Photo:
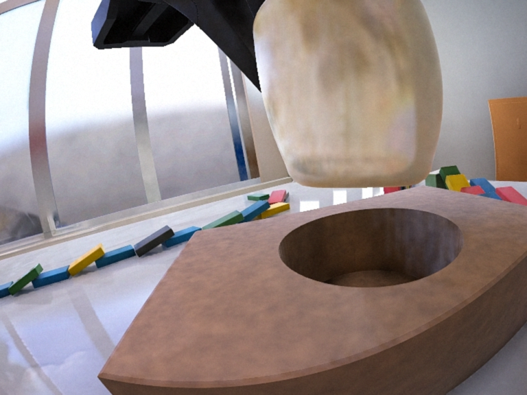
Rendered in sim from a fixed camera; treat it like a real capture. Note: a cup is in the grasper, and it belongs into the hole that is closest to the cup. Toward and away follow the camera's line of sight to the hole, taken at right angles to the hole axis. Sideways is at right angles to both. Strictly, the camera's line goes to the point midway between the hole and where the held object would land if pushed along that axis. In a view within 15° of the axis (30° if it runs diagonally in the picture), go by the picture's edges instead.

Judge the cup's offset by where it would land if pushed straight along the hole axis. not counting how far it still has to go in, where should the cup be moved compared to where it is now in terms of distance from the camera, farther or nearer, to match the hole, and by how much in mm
farther, 2.3 mm
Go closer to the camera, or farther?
Farther.
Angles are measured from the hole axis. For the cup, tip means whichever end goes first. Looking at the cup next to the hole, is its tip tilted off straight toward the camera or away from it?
Its tip is tilted off toward the camera.
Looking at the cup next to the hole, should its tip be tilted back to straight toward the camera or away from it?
Its tip should be tilted back away from the camera.
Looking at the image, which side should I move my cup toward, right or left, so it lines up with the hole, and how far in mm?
Right, 2.2 mm
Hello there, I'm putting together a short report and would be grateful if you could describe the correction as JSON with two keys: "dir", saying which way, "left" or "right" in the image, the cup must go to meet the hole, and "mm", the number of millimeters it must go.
{"dir": "right", "mm": 2.2}
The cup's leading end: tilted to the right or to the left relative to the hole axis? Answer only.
left
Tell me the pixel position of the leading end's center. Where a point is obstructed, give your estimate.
(360, 185)
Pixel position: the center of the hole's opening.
(370, 233)
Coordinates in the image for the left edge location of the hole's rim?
(283, 238)
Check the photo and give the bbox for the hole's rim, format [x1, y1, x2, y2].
[278, 207, 463, 287]
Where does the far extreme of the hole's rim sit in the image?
(368, 208)
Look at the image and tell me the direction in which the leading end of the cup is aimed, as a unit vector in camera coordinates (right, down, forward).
[0.04, 1.00, 0.08]
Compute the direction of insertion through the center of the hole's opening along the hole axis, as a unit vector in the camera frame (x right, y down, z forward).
[0.17, 0.97, 0.16]
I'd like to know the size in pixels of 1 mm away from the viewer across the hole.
1.2
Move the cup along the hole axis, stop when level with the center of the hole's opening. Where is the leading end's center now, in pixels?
(364, 237)
